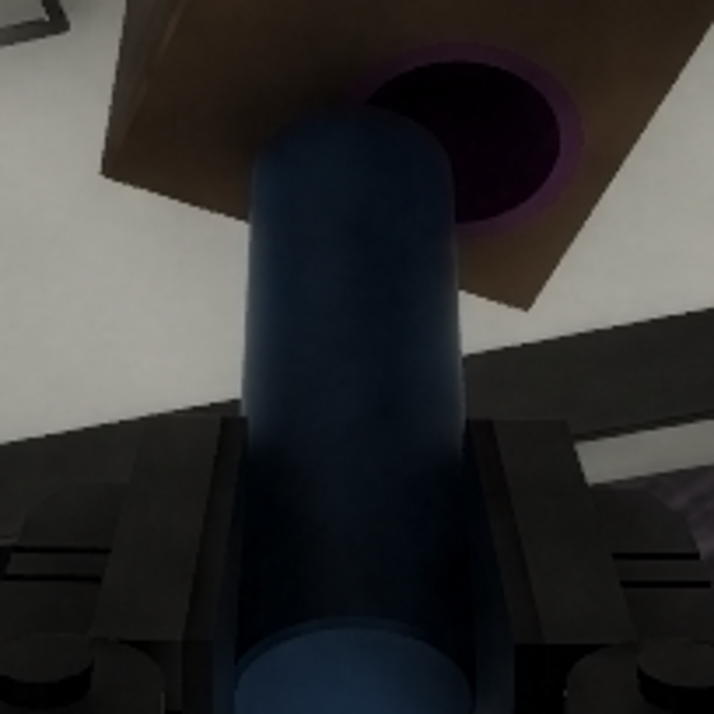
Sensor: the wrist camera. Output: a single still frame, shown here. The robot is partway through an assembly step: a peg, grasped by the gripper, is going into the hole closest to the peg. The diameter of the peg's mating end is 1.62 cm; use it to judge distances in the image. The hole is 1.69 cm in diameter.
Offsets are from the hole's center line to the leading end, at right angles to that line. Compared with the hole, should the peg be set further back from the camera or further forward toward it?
Further forward
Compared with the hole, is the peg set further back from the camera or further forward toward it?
Further back
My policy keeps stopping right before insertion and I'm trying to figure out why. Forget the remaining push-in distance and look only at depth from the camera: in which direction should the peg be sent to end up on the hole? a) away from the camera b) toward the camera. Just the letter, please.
b
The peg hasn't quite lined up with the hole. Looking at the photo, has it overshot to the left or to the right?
It has overshot to the left.
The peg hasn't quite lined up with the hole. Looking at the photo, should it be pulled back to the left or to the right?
It should be pulled back to the right.
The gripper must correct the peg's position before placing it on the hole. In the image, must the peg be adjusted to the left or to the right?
To the right
